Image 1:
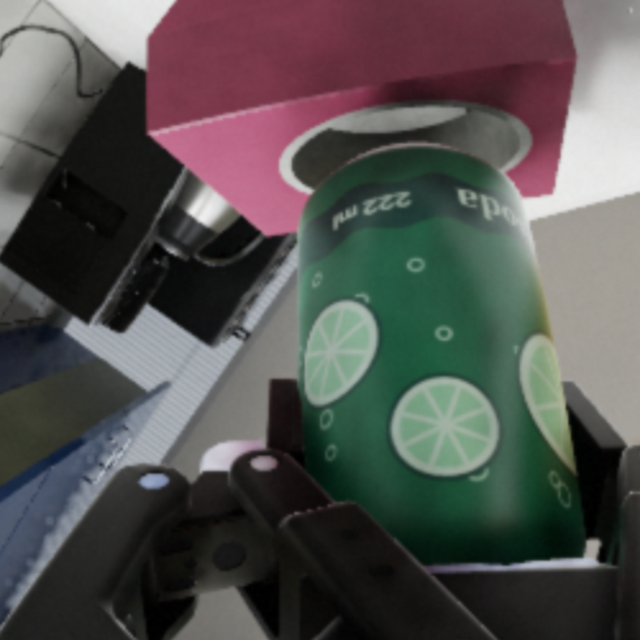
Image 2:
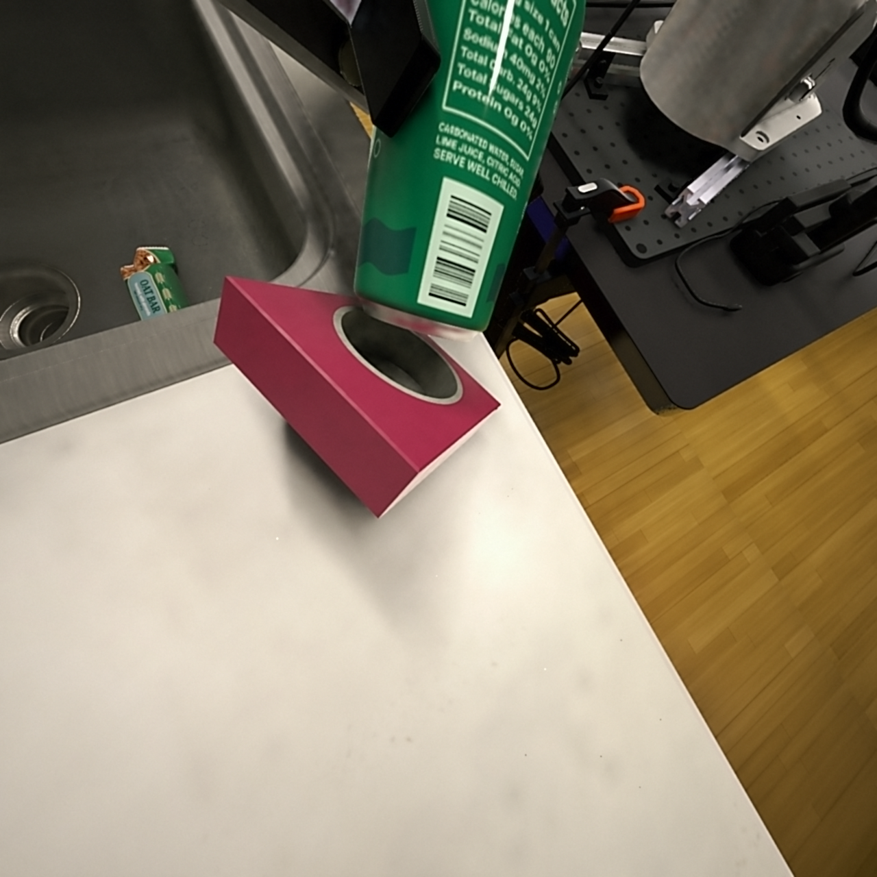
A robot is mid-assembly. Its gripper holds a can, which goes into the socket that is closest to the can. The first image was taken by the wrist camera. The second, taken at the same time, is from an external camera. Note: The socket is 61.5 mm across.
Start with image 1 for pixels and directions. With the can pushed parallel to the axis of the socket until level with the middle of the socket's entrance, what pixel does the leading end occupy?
[403, 158]
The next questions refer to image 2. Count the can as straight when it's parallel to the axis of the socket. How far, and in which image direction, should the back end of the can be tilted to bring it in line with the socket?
20° to the right
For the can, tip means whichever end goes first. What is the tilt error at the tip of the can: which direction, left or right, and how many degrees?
Right, 20°
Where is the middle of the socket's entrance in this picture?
[405, 352]
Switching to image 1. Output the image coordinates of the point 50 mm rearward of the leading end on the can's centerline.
[427, 376]
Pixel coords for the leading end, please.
[410, 207]
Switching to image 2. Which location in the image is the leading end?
[418, 326]
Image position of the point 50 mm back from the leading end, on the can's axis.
[449, 187]
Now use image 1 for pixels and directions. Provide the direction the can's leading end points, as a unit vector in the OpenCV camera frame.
[-0.01, -0.88, 0.48]
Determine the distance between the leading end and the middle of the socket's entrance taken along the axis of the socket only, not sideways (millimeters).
14.1 mm
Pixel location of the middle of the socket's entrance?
[406, 158]
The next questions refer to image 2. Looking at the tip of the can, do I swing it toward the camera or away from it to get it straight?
Away
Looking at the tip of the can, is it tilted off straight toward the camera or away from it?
Toward
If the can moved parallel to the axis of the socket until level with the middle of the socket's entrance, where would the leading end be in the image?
[403, 351]
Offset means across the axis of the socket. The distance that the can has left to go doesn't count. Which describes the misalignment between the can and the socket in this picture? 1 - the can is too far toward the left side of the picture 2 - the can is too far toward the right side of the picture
1
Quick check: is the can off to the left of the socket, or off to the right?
It's off to the left.
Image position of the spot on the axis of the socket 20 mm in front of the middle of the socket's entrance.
[427, 316]
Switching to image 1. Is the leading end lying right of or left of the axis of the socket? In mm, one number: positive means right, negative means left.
-0.7
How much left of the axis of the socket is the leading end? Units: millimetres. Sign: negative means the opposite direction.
0.7
